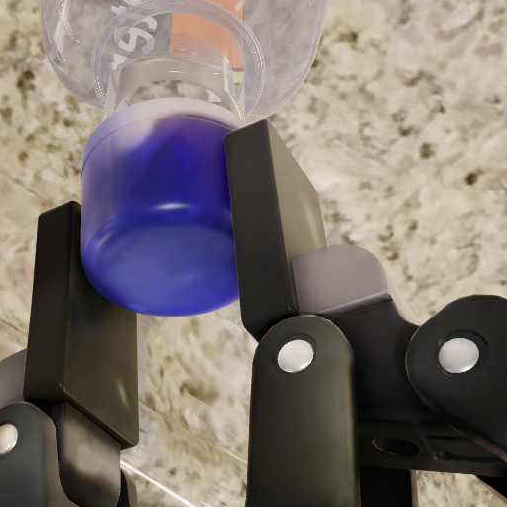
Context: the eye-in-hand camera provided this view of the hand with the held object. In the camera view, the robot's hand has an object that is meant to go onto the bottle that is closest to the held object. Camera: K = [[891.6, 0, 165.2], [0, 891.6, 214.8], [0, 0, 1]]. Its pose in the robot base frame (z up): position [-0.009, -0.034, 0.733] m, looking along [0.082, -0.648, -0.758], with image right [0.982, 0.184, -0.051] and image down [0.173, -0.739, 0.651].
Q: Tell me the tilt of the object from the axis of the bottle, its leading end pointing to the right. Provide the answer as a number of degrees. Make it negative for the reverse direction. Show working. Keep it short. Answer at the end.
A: Leading end at (171, 163)
20 mm back along its center line: (176, 254)
If it were straight, that would be at (165, 241)
The difference has a component of 12.4 px to the right
At about 6.38 px/mm, that's 12.4 / 6.38 = 1.9 mm
Its rear end leans asin(1.9 / 20) = 5° that way, so its leading end points to the left
So: -5
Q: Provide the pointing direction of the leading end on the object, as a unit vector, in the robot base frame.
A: [-0.12, 0.14, -0.98]
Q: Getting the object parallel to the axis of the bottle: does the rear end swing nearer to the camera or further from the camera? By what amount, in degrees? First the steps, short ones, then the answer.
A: If it were straight, the object would be seen about 37° from end-on
It's seen about 46° from end-on
Its rear end leans 46 - 37 = 9° further from the camera, so its leading end points nearer to the camera
So: nearer, 9°
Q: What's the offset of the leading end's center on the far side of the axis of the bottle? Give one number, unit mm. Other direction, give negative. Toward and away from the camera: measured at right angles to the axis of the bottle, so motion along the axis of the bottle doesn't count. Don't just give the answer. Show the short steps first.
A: Leading end at (171, 163), bottle at (173, 133)
Gap along the axis ≈ 4.8 mm
Pushed straight on, it lands at (172, 146)
Its miss has a component of 13.6 px further from the camera
Scale that way ≈ 4.63 px/mm
Offset = 13.6 / 4.63 = 2.9 mm
So: 2.9
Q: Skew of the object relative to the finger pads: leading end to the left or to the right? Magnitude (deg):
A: 0°
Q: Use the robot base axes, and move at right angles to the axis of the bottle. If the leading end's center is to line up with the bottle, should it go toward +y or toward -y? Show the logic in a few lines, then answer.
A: Move to the right ≈ -0.1 mm, along [0.99, 0.13, 0.00]
Move further from the camera ≈ -2.9 mm, along [0.13, -0.99, 0.00]
y: -0.1 × 0.13 + -2.9 × -0.99 = 2.9 mm
So: +y
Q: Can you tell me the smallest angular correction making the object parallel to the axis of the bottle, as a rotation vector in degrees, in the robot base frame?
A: [-8, -7, 0]
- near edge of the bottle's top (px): (177, 70)
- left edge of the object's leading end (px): (81, 162)
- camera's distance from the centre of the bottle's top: 15.6 cm
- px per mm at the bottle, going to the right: 5.7
